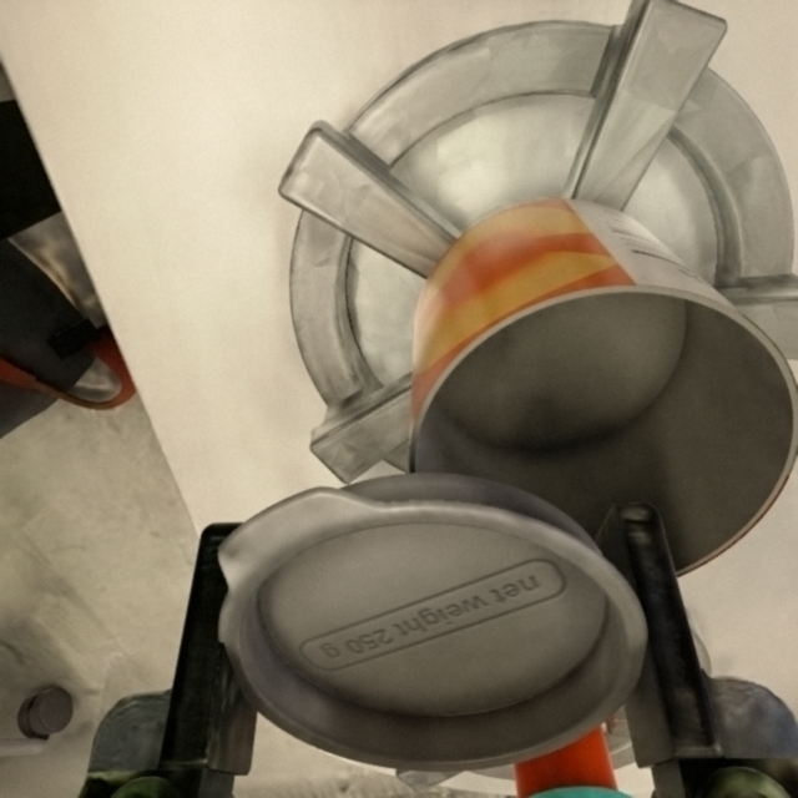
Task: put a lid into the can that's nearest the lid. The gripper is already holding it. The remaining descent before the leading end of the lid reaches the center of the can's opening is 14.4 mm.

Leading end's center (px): [429, 612]
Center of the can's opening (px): [597, 464]
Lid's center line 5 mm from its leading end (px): [429, 637]
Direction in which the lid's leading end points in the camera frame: [0.04, -0.54, 0.84]
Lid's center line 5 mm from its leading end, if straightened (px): [429, 637]
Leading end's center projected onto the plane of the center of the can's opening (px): [429, 550]
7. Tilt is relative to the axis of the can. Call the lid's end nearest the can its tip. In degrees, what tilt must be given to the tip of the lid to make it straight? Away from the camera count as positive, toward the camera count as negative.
+2°
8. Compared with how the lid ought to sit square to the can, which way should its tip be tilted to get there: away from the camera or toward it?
Away from the camera
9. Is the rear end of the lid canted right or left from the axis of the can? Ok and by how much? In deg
Left, 1 degree
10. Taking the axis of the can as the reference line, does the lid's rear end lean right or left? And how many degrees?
Left, 1 degree
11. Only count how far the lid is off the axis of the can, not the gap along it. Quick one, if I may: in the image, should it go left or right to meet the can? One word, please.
right
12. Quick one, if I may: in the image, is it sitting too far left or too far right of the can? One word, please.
left
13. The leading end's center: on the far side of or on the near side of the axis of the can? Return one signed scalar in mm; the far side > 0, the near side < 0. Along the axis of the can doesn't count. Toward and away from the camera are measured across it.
14.1
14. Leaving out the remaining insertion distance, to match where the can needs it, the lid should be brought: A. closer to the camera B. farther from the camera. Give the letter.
A
